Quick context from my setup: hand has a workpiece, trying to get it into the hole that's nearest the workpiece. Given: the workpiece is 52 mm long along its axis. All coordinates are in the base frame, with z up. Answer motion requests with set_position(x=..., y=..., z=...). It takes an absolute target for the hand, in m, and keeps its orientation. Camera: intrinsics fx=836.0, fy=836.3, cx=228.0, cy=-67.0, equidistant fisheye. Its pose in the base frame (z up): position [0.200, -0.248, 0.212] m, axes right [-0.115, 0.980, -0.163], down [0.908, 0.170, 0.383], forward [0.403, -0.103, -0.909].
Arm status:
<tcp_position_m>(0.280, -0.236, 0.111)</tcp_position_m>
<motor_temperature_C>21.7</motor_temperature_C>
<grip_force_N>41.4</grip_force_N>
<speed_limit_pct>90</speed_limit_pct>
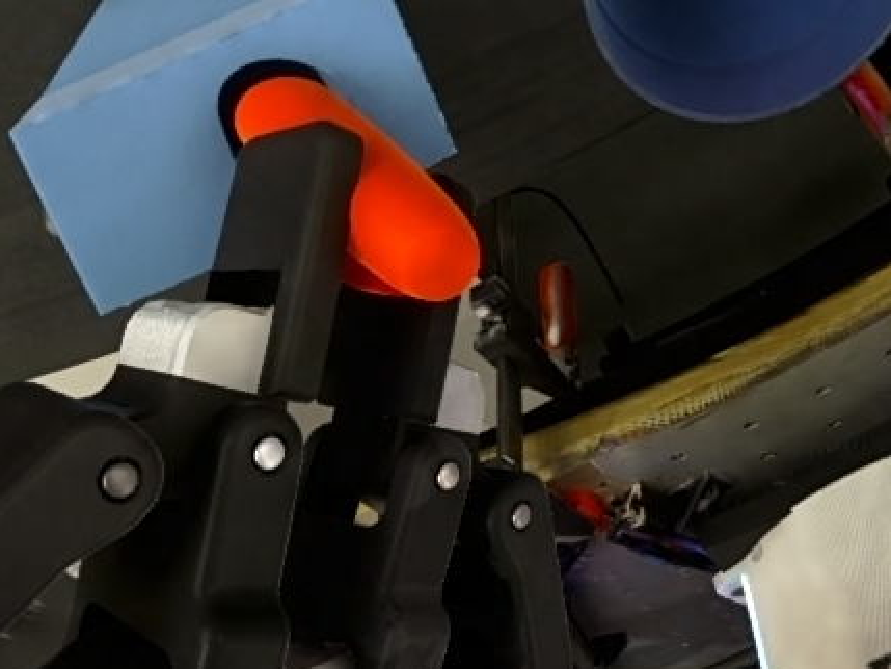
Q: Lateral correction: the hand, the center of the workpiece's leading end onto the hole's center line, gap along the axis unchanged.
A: set_position(x=0.280, y=-0.236, z=0.111)
